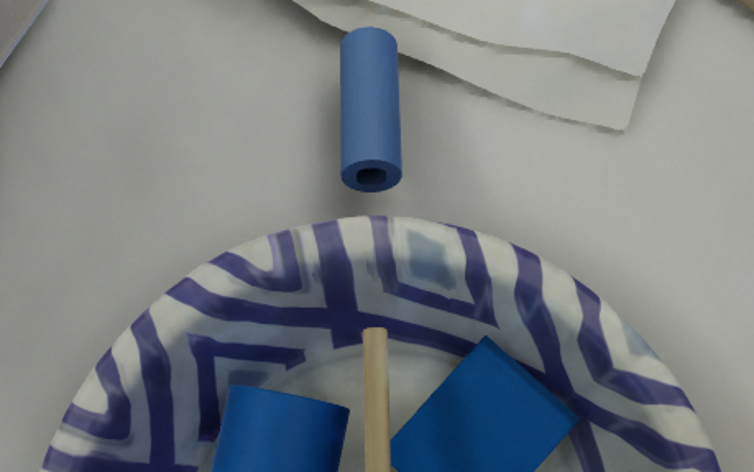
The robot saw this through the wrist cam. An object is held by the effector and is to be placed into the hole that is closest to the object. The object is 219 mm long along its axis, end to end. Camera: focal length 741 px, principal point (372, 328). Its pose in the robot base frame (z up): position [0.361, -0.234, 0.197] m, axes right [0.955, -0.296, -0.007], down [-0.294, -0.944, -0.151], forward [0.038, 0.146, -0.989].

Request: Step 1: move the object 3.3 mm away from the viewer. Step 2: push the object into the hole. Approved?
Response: Yes. It's already straight, so go ahead.

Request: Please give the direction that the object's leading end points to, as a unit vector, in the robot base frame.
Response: [0.27, 0.95, -0.18]

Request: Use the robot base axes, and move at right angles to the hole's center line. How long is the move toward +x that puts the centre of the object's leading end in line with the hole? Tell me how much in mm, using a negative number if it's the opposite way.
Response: -0.3

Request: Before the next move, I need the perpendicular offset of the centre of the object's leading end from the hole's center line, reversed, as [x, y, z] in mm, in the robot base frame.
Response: [-0.3, -0.6, -3.2]

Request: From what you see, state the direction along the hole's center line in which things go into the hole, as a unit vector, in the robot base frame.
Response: [0.27, 0.94, -0.20]
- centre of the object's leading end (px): (375, 330)
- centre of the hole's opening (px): (371, 176)
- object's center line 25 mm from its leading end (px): (377, 444)
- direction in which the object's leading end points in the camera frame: [-0.02, -0.95, 0.32]
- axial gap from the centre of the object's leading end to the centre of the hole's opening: 40.9 mm
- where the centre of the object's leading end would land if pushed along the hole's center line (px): (371, 169)
